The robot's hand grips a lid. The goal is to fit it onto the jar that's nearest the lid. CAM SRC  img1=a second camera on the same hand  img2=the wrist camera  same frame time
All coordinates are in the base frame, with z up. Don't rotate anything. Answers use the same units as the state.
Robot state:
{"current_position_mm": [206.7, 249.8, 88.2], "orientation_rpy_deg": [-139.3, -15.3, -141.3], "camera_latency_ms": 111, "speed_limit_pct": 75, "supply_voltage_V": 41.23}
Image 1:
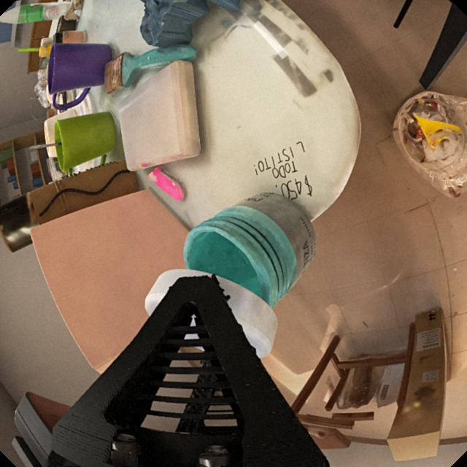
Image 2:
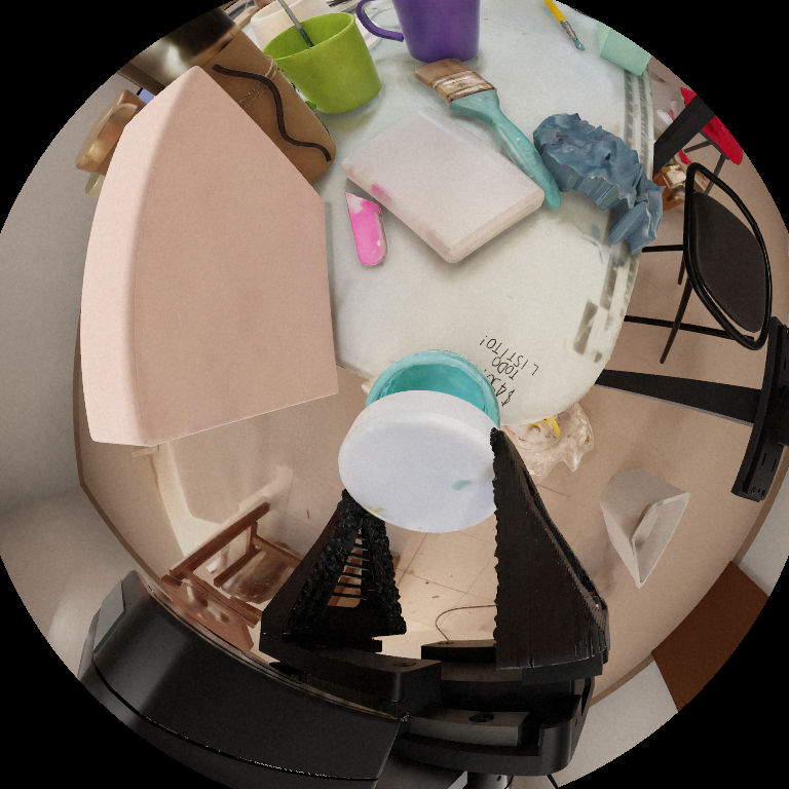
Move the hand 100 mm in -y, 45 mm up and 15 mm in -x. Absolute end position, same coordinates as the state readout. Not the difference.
[191.7, 149.8, 133.2]
